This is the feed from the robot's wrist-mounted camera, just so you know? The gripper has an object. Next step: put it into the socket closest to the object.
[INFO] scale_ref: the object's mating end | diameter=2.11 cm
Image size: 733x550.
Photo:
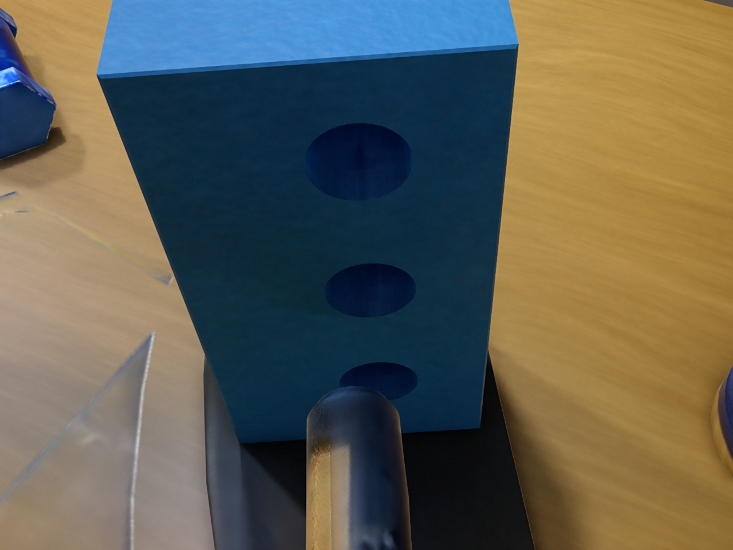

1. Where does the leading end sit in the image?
(352, 407)
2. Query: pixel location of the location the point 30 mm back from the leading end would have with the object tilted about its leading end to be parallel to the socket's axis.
(357, 537)
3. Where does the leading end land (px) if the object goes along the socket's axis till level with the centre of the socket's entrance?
(348, 299)
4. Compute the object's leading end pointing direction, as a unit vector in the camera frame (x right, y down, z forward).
[-0.04, -0.69, 0.73]
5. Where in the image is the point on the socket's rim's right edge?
(416, 289)
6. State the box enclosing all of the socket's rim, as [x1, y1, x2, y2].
[324, 263, 416, 317]
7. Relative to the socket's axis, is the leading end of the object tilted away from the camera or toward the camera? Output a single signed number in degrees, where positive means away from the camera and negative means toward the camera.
10
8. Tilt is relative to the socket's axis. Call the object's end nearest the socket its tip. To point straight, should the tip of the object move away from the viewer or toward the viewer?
toward
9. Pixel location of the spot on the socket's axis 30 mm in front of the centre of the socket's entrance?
(376, 400)
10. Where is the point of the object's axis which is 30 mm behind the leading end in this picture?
(357, 526)
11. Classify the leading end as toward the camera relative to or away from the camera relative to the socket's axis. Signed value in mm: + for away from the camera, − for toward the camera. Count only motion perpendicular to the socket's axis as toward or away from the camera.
3.1
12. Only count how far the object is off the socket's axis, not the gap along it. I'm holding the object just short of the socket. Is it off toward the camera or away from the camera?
It's off away from the camera.
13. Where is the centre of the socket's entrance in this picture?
(370, 291)
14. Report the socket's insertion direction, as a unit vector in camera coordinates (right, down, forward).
[-0.04, -0.80, 0.60]
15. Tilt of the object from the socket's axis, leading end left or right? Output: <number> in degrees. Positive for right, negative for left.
0
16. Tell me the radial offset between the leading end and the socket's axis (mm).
6.2 mm
